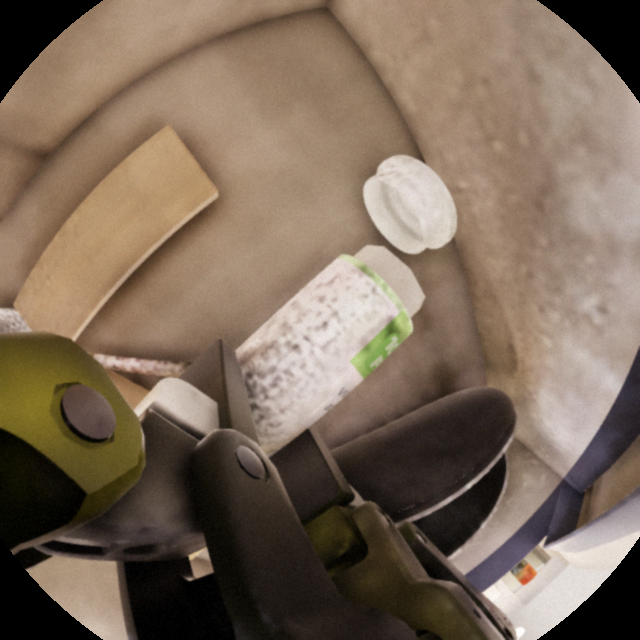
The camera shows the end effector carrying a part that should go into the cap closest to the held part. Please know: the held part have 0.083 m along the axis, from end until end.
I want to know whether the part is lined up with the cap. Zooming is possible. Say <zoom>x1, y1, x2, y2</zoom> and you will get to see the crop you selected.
<zoom>110, 120, 470, 480</zoom>
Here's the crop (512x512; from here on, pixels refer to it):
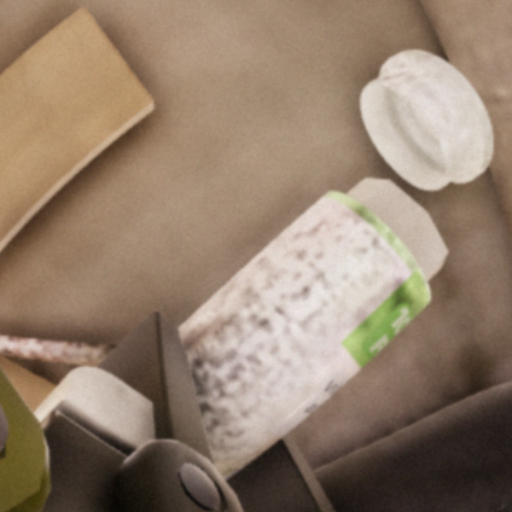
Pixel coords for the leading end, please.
[404, 223]
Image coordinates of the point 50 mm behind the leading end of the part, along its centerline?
[216, 391]
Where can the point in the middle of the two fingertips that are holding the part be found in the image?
[188, 399]
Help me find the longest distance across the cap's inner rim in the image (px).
121 px
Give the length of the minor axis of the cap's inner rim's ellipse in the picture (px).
57 px
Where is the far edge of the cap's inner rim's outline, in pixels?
[383, 156]
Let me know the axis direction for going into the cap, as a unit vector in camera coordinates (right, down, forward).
[0.80, -0.59, 0.05]
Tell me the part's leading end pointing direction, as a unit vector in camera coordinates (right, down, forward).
[0.75, -0.66, 0.05]
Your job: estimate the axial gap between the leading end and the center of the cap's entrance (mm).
13.4 mm
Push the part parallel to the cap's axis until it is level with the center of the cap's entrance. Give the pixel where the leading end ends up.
[450, 188]
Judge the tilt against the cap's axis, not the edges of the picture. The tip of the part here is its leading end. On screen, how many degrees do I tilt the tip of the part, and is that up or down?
5°, down
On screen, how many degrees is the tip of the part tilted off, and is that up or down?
5°, up
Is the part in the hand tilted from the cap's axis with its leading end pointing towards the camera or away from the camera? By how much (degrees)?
Away, 1 degree
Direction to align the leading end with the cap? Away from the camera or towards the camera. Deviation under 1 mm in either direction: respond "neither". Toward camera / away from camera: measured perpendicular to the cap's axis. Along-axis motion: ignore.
Away
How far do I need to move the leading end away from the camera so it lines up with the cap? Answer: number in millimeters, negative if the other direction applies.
4.9
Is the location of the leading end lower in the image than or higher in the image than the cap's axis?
Lower
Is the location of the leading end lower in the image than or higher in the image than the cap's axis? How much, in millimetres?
Lower, 15.0 mm
